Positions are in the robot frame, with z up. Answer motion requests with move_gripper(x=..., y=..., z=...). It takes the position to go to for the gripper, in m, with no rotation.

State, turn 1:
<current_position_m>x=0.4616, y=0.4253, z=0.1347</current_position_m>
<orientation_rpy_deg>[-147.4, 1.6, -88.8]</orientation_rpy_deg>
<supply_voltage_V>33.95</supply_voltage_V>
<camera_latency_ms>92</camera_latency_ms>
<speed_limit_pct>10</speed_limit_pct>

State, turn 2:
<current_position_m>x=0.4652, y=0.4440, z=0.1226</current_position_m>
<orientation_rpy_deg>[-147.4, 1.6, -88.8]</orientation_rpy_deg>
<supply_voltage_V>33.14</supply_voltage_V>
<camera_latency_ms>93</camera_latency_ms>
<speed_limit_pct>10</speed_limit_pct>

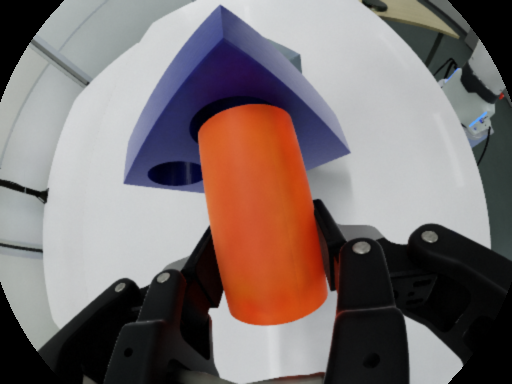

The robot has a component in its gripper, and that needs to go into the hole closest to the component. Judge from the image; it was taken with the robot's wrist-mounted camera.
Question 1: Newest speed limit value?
10%
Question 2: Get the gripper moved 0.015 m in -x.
move_gripper(x=0.4502, y=0.4440, z=0.1226)
